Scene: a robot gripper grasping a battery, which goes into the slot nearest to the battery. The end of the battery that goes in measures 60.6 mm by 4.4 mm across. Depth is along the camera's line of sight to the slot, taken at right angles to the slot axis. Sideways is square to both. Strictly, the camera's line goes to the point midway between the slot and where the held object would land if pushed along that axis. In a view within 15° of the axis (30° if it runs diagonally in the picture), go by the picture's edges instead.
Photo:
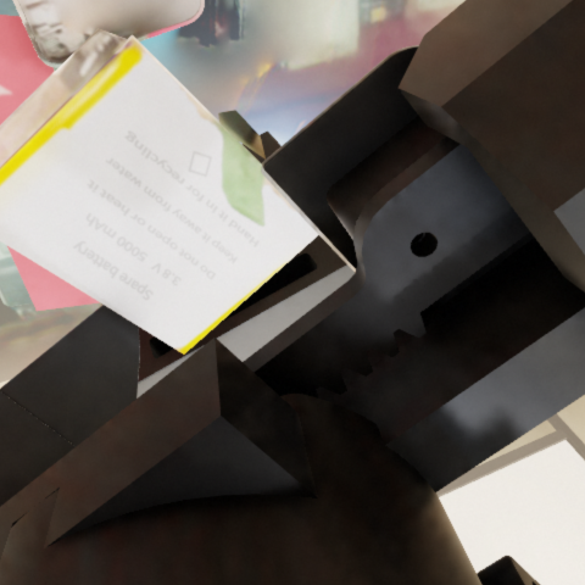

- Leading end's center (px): [251, 291]
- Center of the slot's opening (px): [233, 304]
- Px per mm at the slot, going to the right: 2.9
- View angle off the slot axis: 38 degrees
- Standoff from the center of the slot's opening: 0.0163 m
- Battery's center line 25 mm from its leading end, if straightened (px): [226, 241]
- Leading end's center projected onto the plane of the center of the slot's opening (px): [266, 319]

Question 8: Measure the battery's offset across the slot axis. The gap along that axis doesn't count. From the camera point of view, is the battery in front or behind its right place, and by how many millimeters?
In front, 12.2 mm

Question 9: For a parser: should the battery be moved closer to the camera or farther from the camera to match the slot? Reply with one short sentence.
It should be moved farther from the camera.

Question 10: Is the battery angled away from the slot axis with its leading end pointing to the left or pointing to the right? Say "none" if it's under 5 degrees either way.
Right

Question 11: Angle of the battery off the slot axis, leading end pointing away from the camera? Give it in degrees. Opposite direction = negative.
-8

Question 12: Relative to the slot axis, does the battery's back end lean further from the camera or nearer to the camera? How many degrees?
8 degrees further
